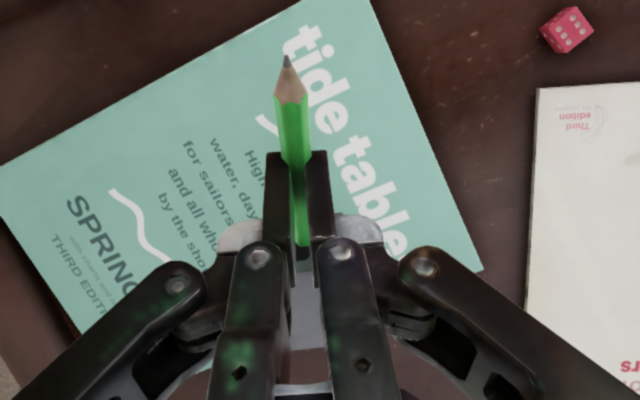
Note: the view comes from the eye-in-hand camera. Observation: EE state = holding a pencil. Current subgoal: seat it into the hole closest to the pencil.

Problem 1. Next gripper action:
Swing the pencil's back end 2 degrees to the left and 20 degrees further from the camera, pivoting on its leading end. Shift the pencil 3.5 mm to the left and 1.8 mm nearer to the camera. Then slide it straight in.
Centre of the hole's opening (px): (298, 250)
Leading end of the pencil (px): (304, 237)
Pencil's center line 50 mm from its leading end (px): (296, 158)
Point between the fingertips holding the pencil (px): (298, 174)
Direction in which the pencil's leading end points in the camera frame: [0.02, 0.54, 0.84]
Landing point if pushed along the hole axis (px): (306, 245)
